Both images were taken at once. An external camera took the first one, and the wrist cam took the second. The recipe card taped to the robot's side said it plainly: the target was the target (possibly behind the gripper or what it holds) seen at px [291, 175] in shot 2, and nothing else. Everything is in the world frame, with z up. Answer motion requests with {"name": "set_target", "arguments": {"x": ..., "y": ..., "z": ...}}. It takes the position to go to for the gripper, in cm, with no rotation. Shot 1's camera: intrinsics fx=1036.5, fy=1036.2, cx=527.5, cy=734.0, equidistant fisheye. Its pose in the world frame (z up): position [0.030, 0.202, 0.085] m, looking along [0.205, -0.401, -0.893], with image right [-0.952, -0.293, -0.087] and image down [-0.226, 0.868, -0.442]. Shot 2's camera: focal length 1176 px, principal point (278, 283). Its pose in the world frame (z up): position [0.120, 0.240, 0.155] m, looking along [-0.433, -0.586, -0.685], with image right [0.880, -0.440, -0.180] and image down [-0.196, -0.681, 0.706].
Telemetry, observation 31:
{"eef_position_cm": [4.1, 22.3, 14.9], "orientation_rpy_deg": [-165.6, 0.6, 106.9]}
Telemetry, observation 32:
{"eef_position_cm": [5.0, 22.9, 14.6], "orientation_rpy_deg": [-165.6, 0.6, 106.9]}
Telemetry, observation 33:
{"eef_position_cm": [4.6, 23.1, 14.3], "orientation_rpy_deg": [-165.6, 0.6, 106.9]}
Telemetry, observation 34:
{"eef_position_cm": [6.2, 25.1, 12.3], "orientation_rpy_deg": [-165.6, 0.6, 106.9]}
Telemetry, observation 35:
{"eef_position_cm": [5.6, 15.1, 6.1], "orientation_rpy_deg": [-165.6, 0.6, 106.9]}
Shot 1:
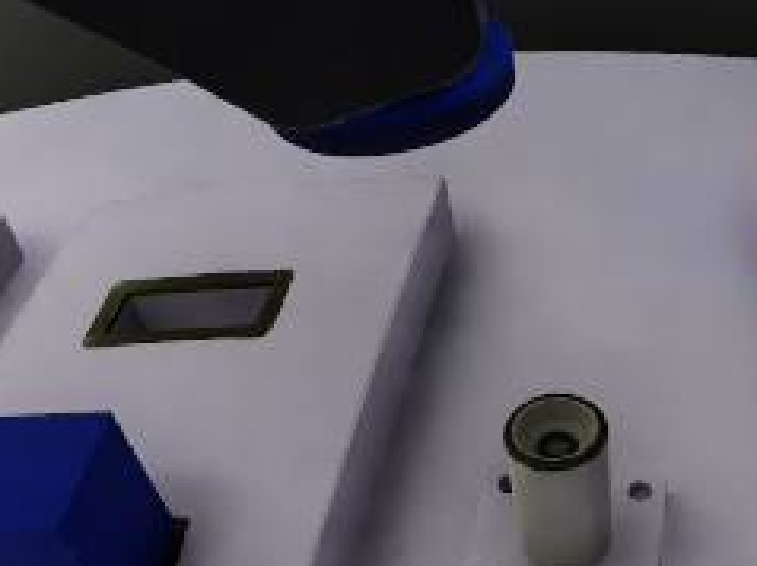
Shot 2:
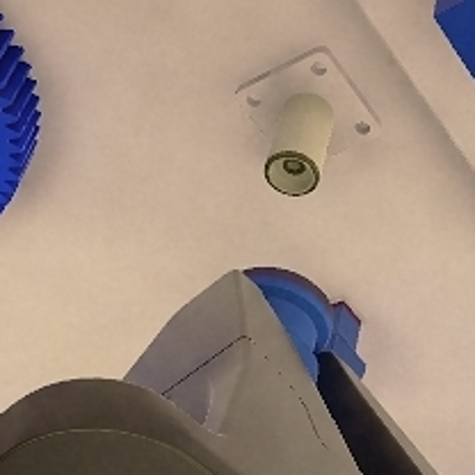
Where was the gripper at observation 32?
[5.0, 22.9, 14.6]

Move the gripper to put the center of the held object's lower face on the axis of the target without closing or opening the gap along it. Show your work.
Now at [5.6, 15.1, 6.1]
Move by [-0.6, -0.4, 0.0]
x: 5.6 - 0.6 = 5.0
y: 15.1 - 0.4 = 14.7
z: 6.1 + 0.0 = 6.1
=> {"name": "set_target", "arguments": {"x": 5.0, "y": 14.7, "z": 6.1}}

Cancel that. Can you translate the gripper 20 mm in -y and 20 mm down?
{"name": "set_target", "arguments": {"x": 5.6, "y": 13.1, "z": 4.1}}
